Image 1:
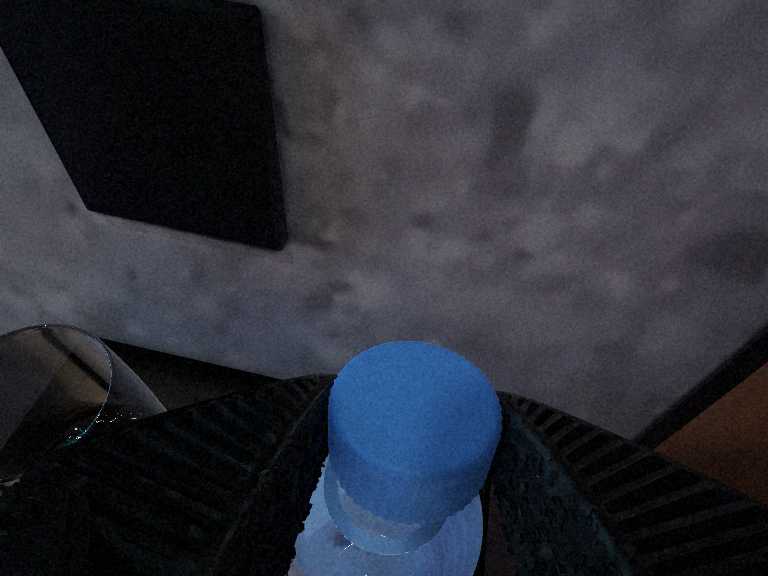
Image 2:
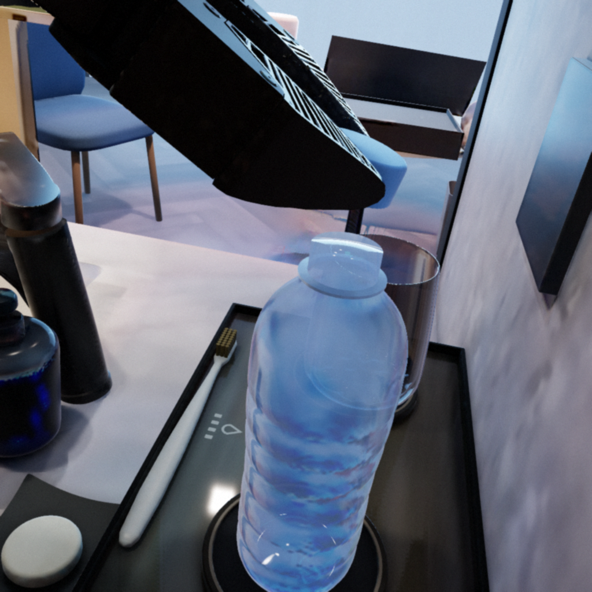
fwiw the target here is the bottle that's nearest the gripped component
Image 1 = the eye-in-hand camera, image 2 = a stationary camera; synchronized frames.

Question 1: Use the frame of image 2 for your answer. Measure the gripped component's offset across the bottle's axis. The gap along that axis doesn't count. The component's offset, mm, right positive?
-3 mm
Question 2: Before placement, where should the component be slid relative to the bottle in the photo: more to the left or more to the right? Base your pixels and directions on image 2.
It should be slid more to the right.
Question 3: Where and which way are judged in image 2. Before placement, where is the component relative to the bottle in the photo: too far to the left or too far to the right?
It's too far to the left.
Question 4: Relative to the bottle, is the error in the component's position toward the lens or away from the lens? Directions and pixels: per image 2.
Toward the lens
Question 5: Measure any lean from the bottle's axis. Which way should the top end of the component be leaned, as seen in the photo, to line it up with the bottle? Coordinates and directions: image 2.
Left
